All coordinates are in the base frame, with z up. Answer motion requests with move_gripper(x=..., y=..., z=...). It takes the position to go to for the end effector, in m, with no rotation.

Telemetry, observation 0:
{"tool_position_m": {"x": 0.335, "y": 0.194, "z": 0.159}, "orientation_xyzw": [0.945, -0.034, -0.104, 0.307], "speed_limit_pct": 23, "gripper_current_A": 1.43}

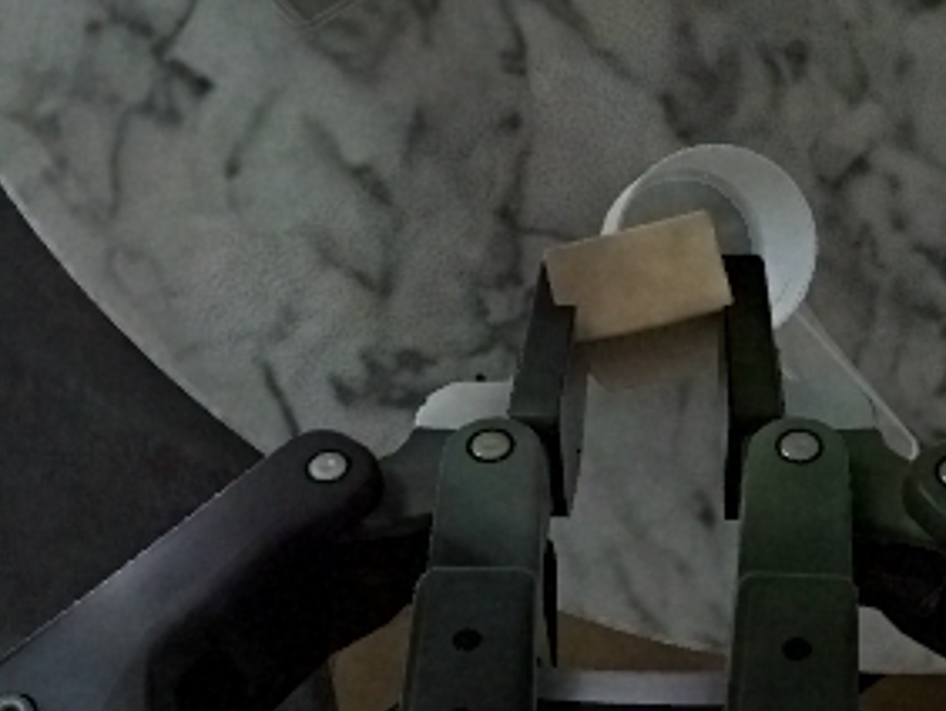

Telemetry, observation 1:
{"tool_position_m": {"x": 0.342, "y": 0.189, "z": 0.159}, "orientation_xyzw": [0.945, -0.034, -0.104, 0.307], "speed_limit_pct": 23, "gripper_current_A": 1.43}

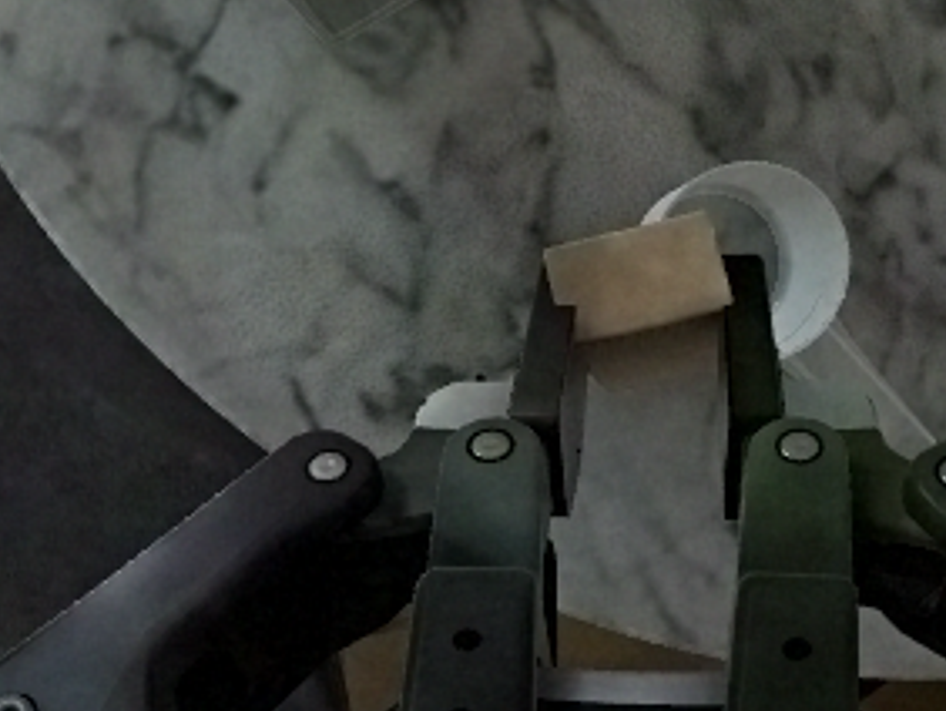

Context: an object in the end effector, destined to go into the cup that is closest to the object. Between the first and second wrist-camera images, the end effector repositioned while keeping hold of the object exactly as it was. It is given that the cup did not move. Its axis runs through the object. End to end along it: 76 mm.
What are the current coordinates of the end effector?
{"x": 0.342, "y": 0.189, "z": 0.159}

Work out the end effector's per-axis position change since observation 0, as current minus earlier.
{"x": 0.007, "y": -0.005, "z": 0.000}
